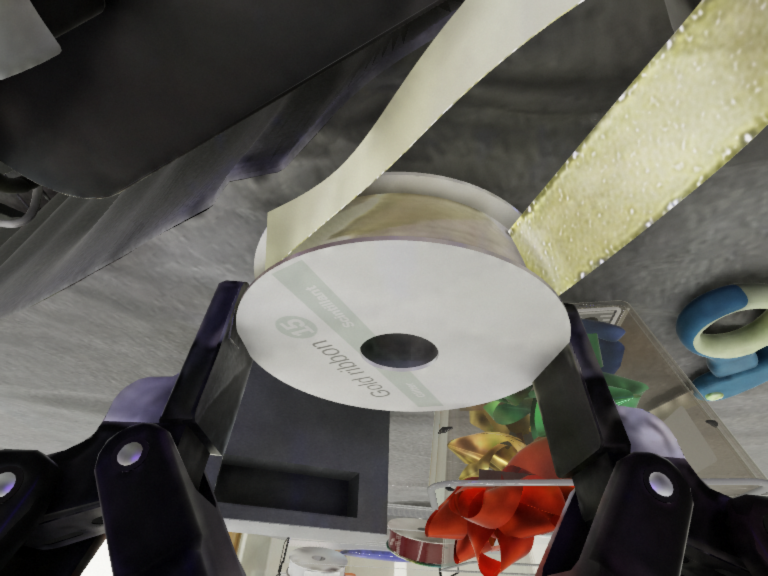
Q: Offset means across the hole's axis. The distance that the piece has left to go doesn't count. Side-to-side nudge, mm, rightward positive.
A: -2 mm

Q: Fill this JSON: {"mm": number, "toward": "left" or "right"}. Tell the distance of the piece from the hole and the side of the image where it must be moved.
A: {"mm": 2, "toward": "left"}

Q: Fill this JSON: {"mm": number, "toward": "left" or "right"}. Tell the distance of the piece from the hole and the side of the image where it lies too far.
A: {"mm": 2, "toward": "right"}

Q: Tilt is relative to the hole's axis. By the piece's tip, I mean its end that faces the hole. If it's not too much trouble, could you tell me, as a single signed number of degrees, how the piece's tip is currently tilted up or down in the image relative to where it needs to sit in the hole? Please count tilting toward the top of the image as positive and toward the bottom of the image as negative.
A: +2°

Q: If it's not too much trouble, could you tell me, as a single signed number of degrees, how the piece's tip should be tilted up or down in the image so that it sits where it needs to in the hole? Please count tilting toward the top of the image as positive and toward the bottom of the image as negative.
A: -2°

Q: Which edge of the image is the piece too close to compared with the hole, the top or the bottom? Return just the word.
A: top
